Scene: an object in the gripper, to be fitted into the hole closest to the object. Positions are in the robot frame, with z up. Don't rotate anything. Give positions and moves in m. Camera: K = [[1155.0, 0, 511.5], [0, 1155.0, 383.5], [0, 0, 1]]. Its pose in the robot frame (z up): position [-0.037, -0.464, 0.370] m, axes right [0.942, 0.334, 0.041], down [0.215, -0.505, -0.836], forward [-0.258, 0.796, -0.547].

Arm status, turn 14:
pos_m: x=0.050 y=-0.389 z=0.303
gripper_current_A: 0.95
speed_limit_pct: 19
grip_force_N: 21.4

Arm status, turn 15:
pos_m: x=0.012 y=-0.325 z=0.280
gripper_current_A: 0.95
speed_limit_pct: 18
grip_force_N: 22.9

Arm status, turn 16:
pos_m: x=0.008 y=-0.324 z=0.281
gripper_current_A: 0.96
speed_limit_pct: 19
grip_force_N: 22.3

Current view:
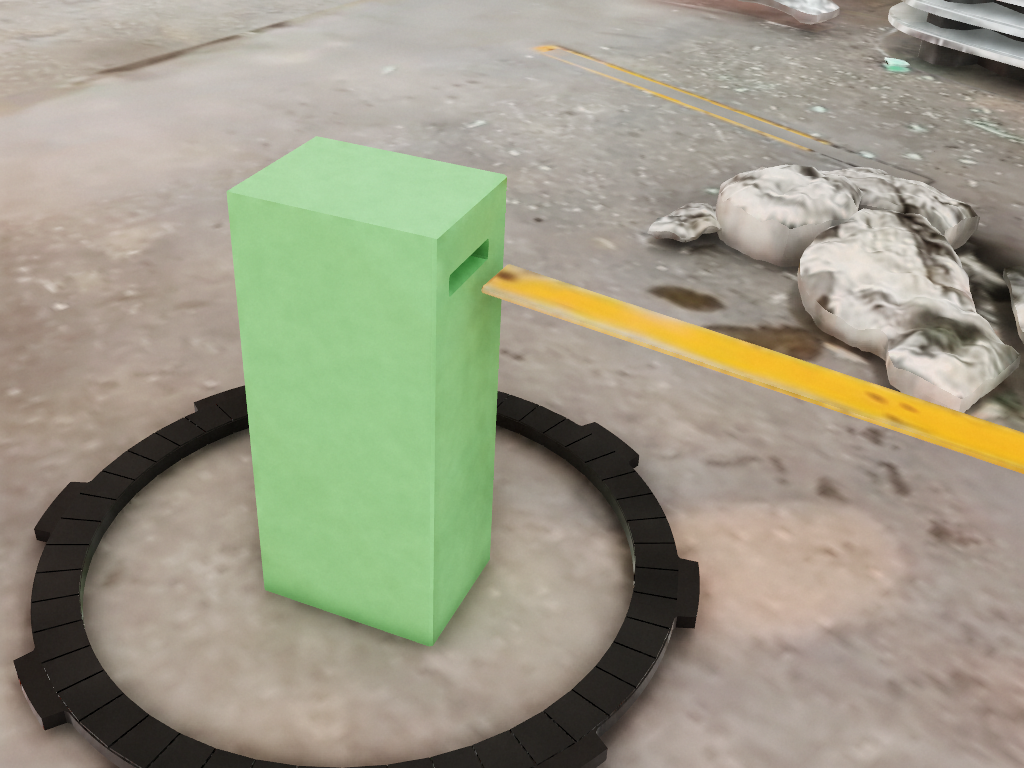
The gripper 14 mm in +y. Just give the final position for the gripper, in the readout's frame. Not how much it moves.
x=0.008 y=-0.310 z=0.281
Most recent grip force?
22.3 N
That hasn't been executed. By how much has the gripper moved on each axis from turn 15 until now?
x=-0.004 y=0.001 z=0.001
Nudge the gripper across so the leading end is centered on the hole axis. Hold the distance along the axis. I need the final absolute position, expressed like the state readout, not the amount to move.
x=0.008 y=-0.327 z=0.283
